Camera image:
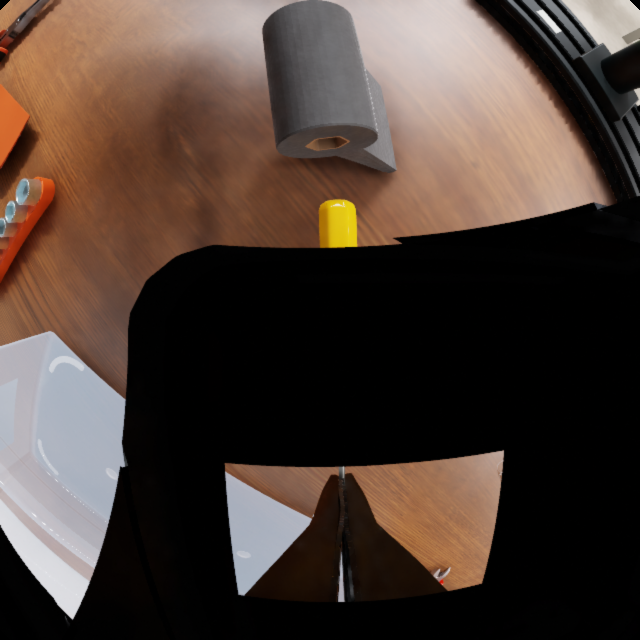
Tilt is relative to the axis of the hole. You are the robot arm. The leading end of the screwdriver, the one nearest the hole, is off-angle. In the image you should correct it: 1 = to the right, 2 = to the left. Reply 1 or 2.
2
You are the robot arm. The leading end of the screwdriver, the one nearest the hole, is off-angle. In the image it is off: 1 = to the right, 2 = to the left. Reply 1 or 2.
1
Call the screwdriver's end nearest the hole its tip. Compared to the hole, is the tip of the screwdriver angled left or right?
Right.
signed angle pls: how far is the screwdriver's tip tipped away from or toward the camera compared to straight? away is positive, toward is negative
+3°
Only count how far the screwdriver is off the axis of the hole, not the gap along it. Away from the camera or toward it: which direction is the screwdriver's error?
Toward the camera.
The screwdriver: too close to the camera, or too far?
Too close
